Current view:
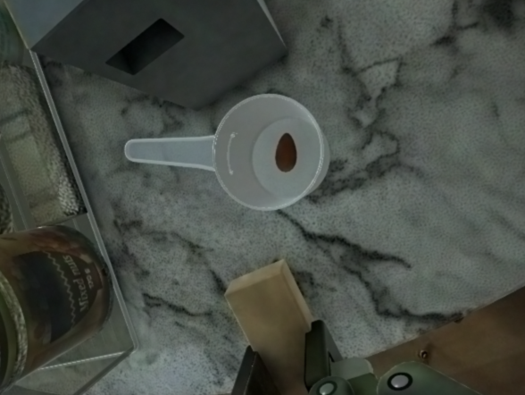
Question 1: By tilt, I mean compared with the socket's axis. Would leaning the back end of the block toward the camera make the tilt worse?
No

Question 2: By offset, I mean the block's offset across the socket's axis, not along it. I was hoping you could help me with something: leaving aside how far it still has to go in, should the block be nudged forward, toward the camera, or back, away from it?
forward
